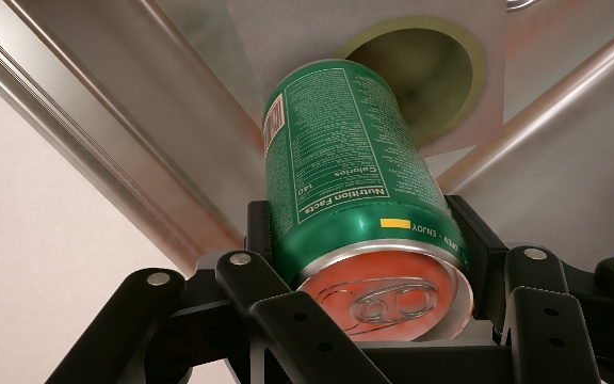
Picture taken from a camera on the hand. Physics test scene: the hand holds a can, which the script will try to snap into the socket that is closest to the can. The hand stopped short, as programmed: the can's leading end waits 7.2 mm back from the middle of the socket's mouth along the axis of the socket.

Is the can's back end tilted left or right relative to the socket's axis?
right
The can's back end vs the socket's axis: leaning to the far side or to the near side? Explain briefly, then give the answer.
If it were straight, the can would be seen about 41° from end-on
It's seen about 31° from end-on
Its back end leans 41 - 31 = 10° to the near side, so its leading end points to the far side
Answer: near side
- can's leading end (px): [327, 116]
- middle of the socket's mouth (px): [398, 93]
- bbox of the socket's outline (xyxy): [327, 28, 472, 146]
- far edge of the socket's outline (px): [409, 142]
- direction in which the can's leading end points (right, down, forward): [-0.04, -0.62, 0.79]
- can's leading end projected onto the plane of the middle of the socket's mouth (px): [325, 105]
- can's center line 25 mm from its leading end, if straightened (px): [336, 158]
